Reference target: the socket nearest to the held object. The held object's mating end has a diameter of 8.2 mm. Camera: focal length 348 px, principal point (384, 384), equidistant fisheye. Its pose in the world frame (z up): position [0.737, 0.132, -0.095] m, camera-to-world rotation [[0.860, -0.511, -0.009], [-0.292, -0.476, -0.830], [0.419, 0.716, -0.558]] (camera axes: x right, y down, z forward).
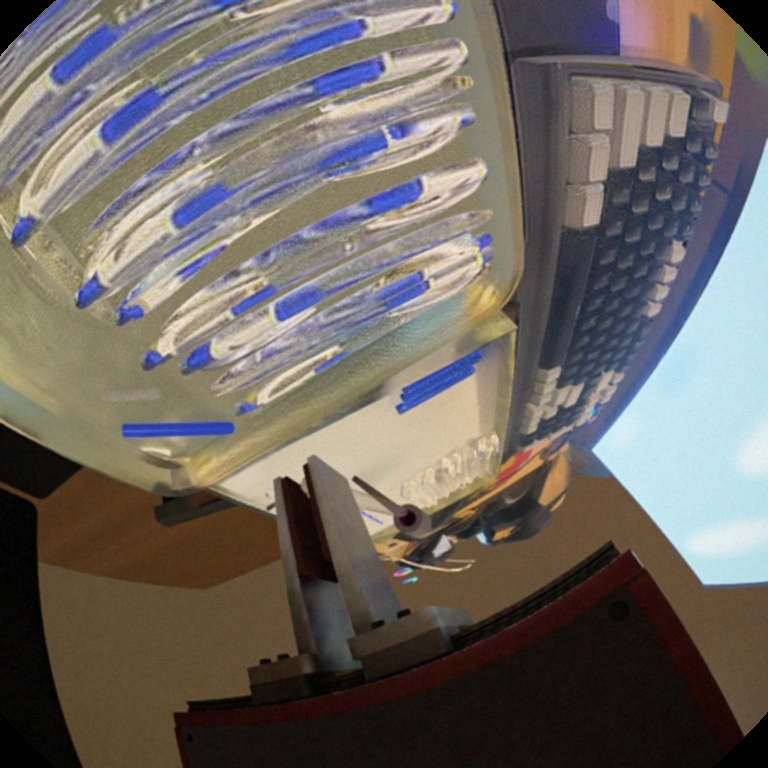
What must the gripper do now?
Swing the held object's back end 4.1° right and 3.1° up in the image, pivoting on its leading end. Shift the held object 1 mm right and 4 mm down in the image. Then push it straight in.
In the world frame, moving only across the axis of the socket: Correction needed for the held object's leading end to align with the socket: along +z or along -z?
+z
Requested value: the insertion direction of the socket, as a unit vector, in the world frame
[0.00, -1.00, 0.00]
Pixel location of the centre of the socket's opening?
(407, 518)
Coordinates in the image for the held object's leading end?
(405, 512)
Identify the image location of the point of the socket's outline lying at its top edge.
(407, 510)
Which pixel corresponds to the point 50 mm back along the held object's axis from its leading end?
(379, 505)
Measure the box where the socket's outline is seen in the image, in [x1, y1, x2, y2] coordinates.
[399, 510, 415, 526]
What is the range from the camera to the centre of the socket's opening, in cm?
26.2 cm
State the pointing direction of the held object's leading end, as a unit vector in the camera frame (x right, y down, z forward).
[0.36, 0.42, 0.84]
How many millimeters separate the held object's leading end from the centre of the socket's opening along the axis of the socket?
Unclear at this size: about 0 to 25 mm. A closer look would help.
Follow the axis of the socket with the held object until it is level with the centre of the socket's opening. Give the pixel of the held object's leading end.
(405, 512)
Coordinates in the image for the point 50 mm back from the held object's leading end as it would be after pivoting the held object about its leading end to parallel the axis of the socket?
(385, 500)
